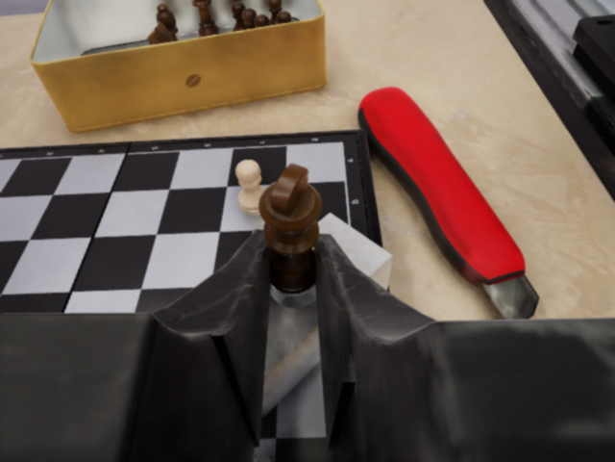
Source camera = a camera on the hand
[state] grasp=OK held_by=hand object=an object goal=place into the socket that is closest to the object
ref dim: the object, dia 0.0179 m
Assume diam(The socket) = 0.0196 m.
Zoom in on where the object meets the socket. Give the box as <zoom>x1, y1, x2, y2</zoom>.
<zoom>130, 80, 400, 350</zoom>
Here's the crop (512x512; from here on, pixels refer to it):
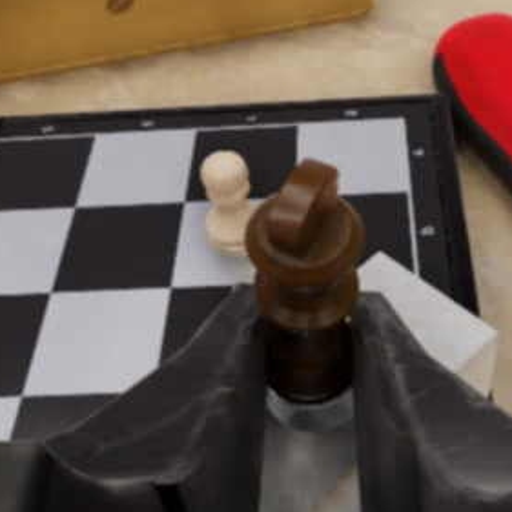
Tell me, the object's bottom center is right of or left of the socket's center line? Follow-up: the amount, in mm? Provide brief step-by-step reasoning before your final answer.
Bottom at x=309, y=368, socket at x=315, y=386
Gap along the axis ≈ 5.5 mm
Pushed straight in, it lands at x=312, y=384
Its miss has a component of 3.1 px left
Scale that way ≈ 5.21 px/mm
Offset = 3.1 / 5.21 = 0.6 mm
Answer: left, 0.6 mm
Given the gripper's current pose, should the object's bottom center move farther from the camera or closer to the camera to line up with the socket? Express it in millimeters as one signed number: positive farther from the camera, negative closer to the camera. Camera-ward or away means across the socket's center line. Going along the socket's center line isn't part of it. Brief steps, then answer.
Bottom at x=309, y=368, socket at x=315, y=386
Gap along the axis ≈ 5.5 mm
Pushed straight in, it lands at x=312, y=384
Its miss has a component of 2.9 px farther from the camera
Scale that way ≈ 4.4 px/mm
Offset = 2.9 / 4.4 = 0.7 mm
Answer: -0.7
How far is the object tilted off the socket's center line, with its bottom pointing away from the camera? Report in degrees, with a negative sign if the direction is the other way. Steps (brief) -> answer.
If it were straight, the object would be seen about 34° from end-on
It's seen about 25° from end-on
Its tail end leans 34 - 25 = 9° closer to the camera, so its bottom points farther from the camera
Answer: +9
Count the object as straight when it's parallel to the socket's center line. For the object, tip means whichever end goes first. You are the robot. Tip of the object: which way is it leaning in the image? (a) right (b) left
b
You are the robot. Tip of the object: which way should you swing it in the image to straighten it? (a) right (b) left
a
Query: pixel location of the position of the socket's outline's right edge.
x=366, y=378
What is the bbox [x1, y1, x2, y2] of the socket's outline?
[265, 344, 366, 431]
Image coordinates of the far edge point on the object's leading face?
x=304, y=327
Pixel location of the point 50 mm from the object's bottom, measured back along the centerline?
x=303, y=209
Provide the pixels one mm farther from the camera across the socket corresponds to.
4.4
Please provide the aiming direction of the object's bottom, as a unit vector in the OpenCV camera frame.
[-0.01, 0.51, 0.86]
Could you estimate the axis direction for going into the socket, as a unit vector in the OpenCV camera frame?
[0.06, 0.63, 0.77]
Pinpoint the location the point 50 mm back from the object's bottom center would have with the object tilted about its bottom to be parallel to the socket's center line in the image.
x=280, y=169
